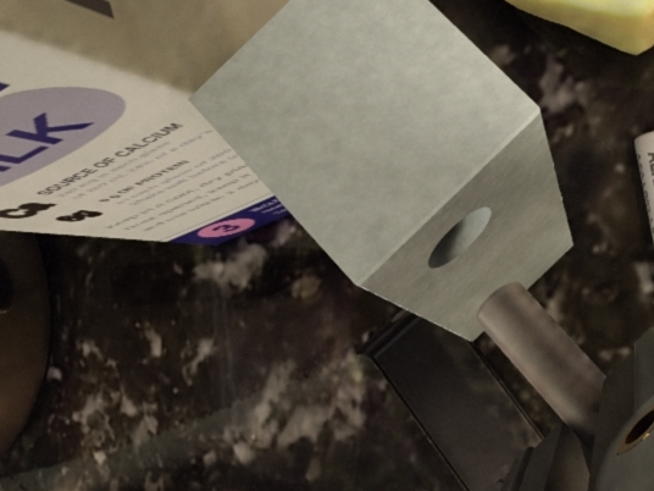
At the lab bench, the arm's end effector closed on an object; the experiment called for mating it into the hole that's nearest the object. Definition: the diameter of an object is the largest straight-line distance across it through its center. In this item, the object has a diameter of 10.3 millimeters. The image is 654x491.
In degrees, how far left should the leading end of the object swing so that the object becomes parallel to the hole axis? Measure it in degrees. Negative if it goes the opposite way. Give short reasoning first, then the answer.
Leading end at (496, 299)
20 mm back along its center line: (571, 383)
If it were straight, that would be at (574, 382)
The difference has a component of 3.2 px left
At about 5.87 px/mm, that's 3.2 / 5.87 = 0.5 mm
Its back end leans asin(0.5 / 20) = 1° that way, so its leading end points right
Answer: 1
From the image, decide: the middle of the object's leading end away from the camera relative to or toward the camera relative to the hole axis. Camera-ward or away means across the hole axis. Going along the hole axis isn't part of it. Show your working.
Leading end at (496, 299), hole at (460, 238)
Gap along the axis ≈ 11.9 mm
Pushed straight in, it lands at (451, 252)
Its miss has a component of 4.5 px away from the camera
Scale that way ≈ 1.65 px/mm
Offset = 4.5 / 1.65 = 2.7 mm
Answer: away
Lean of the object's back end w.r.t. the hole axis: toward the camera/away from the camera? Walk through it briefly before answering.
If it were straight, the object would be seen about 78° from end-on
It's seen about 72° from end-on
Its back end leans 78 - 72 = 6° toward the camera, so its leading end points away from the camera
Answer: toward
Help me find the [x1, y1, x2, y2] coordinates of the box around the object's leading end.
[473, 278, 518, 319]
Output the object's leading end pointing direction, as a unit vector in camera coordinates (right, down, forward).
[-0.64, -0.71, 0.30]
